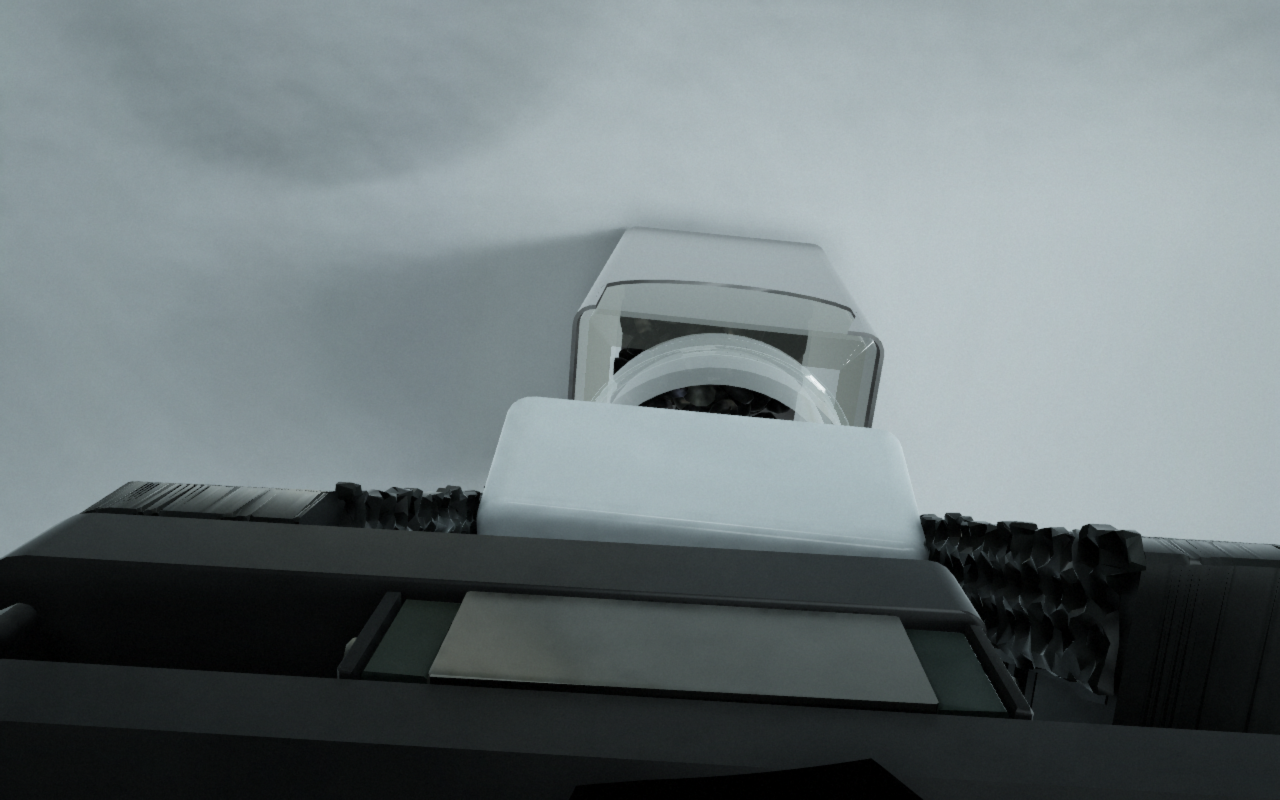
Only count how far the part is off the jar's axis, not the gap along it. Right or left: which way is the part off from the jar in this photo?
It's off to the left.

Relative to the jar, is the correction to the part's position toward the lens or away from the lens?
Toward the lens

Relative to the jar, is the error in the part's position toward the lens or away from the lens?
Away from the lens

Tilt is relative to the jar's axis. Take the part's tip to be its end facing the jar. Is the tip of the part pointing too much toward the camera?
Yes

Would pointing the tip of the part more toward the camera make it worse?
Yes

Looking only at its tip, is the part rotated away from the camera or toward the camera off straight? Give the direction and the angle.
Toward the camera, 17°
